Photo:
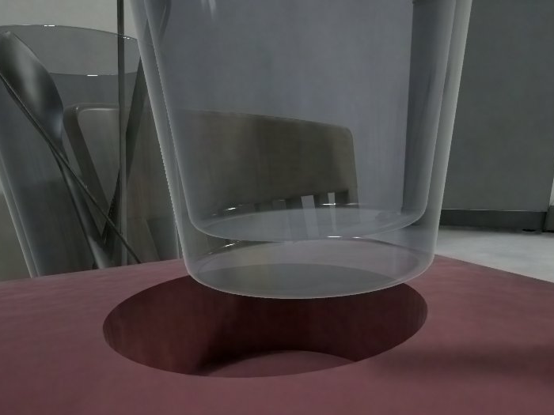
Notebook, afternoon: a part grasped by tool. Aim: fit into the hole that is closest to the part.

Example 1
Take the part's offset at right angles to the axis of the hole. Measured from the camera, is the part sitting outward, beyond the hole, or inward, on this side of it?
Outward
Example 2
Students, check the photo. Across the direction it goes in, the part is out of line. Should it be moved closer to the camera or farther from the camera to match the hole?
Closer
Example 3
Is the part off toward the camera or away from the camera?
away from the camera
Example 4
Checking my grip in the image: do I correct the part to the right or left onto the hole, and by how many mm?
Left, 10 mm
